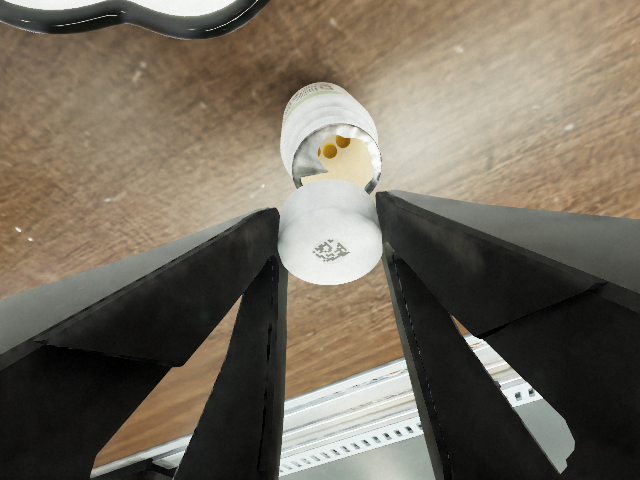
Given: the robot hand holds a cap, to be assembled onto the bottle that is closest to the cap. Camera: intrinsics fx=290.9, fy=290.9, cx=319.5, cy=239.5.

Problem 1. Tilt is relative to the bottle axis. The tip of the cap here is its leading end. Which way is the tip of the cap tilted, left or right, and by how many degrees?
Right, 5 degrees
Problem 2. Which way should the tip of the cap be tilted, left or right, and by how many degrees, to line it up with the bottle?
Left, 5 degrees
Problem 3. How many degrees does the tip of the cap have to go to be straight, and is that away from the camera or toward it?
6°, away from the camera
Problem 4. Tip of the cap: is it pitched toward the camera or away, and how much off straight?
Toward, 6°
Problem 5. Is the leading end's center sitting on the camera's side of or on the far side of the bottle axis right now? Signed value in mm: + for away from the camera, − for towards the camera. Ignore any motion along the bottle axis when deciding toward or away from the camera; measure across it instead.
+11.9
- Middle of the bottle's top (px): [337, 171]
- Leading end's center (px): [328, 221]
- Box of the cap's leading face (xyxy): [280, 178, 377, 255]
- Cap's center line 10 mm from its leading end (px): [330, 246]
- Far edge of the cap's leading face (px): [338, 254]
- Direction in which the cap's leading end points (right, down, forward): [-0.02, -0.66, 0.75]
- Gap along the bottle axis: 2.3 mm
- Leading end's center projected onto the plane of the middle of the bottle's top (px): [327, 216]
